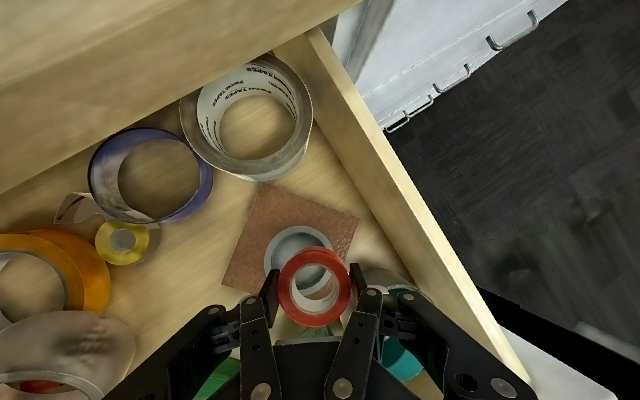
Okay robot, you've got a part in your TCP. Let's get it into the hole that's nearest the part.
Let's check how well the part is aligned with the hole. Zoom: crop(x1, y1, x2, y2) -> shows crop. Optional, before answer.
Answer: crop(220, 220, 370, 370)
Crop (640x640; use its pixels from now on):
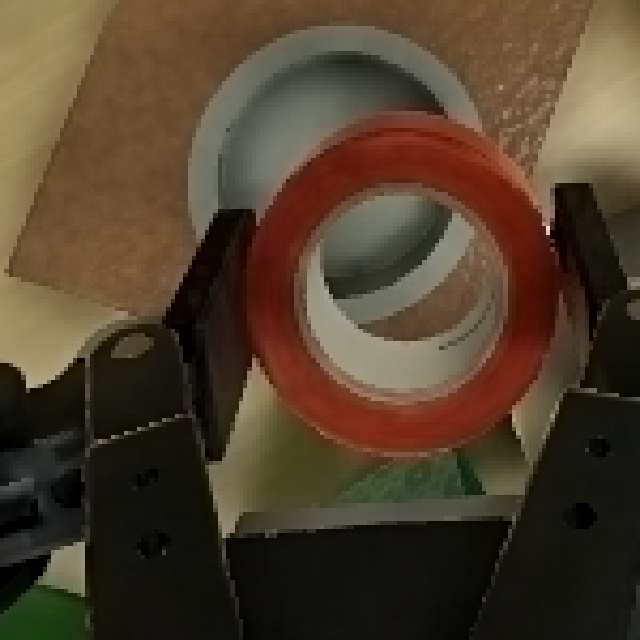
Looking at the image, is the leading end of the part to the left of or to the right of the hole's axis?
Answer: right
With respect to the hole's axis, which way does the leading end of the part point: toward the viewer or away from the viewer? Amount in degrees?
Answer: 3 degrees away
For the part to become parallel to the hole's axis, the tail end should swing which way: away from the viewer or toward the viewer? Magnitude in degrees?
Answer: 3 degrees away
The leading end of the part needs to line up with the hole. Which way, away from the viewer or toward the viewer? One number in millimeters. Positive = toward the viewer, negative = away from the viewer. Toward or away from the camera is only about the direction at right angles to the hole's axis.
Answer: 8.4
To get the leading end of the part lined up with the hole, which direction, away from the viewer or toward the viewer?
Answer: toward
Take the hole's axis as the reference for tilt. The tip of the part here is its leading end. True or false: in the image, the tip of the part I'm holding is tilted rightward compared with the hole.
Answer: True
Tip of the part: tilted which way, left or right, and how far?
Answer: 7° to the right
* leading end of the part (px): (405, 253)
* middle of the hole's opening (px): (340, 174)
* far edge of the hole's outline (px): (359, 296)
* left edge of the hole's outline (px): (216, 198)
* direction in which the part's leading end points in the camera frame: [0.02, 0.05, 1.00]
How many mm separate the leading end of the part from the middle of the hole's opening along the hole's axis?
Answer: Can't tell exactly at this size: about 18 to 40 mm. A closer look would help.
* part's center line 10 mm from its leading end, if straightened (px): (410, 274)
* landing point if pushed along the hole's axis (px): (393, 203)
